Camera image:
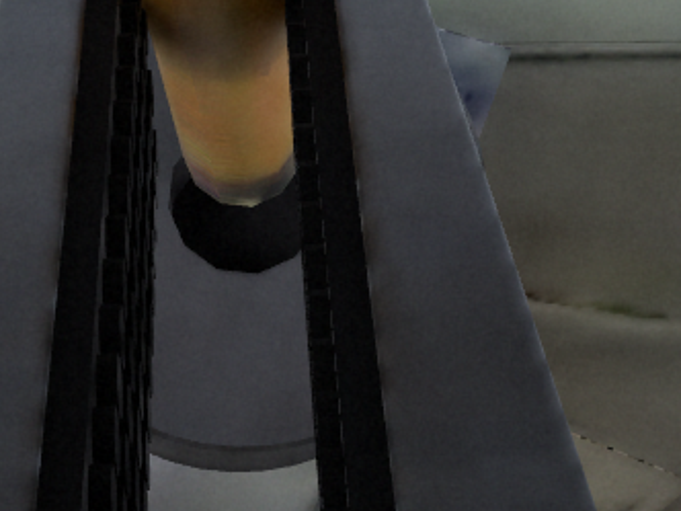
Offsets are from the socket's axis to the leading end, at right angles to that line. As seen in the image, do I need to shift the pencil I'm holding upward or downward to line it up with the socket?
downward
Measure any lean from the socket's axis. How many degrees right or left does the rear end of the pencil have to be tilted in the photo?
3° right.
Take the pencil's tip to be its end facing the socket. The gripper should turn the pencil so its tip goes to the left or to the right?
So the tip goes to the left.
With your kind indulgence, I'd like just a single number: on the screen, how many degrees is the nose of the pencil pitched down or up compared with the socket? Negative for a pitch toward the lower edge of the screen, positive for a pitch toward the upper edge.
+4°
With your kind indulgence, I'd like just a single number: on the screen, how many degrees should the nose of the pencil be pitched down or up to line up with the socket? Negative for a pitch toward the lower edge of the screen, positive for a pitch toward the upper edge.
-4°
